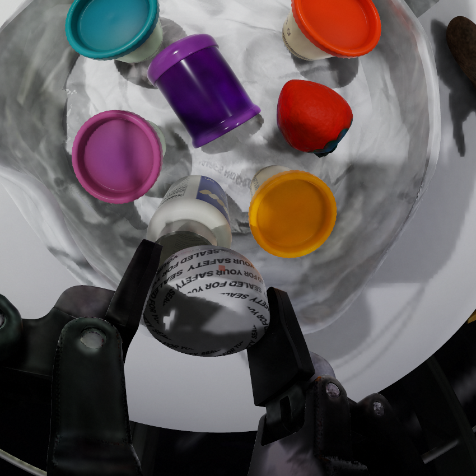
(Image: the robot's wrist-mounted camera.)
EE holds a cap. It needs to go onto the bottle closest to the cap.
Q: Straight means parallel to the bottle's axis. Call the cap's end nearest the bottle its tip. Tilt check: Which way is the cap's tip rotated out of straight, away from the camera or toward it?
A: The tip is rotated 5° toward the camera.
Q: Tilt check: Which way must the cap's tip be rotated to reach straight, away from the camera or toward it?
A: The tip must be rotated 5° away from the camera.
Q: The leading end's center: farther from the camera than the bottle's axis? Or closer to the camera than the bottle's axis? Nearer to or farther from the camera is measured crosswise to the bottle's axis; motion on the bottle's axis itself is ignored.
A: closer
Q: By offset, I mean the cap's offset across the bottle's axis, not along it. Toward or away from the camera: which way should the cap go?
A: Away from the camera
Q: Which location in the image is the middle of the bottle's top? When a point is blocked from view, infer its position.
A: [183, 263]
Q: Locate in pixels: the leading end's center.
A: [208, 287]
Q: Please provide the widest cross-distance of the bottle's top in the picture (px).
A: 71 px
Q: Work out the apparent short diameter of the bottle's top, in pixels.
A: 59 px
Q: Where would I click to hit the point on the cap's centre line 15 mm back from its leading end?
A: [206, 319]
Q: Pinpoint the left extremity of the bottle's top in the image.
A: [148, 258]
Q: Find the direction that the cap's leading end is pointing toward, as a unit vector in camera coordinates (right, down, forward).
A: [0.06, -0.52, 0.85]
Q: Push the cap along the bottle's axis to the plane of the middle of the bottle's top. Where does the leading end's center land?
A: [209, 250]
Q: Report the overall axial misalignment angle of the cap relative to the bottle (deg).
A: 5°
